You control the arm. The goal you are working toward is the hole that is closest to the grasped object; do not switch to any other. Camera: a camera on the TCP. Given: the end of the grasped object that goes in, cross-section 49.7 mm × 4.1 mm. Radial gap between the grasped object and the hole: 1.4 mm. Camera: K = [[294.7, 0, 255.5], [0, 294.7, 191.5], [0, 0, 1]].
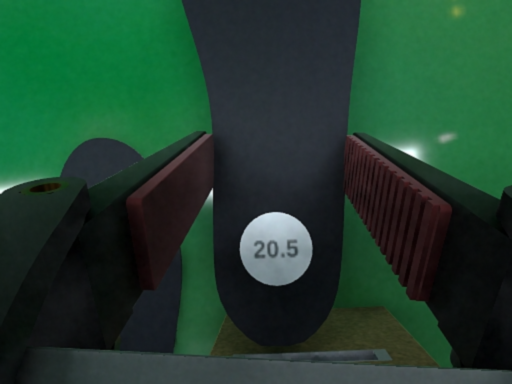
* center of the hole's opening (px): (308, 357)
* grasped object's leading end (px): (280, 343)
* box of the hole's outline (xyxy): [242, 350, 378, 364]
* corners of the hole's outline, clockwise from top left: (244, 354), (372, 350), (378, 359), (242, 364)
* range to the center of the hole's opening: 13.7 cm
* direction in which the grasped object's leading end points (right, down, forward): [0.07, 1.00, 0.02]
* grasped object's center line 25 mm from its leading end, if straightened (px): (276, 283)
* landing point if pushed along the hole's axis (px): (281, 351)
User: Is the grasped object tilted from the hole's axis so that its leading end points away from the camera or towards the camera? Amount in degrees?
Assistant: 1.2 deg away
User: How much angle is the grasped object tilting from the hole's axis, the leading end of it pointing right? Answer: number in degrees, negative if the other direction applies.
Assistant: -0.3
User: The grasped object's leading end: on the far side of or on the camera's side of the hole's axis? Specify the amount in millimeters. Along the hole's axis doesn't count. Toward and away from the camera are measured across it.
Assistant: 4 mm to the far side
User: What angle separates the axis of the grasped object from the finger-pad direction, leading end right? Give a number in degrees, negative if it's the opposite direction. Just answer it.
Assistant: 5.2
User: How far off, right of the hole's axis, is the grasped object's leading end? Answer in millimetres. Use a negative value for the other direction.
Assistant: -11
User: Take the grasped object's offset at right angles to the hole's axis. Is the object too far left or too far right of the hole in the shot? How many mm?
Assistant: Left, 11 mm
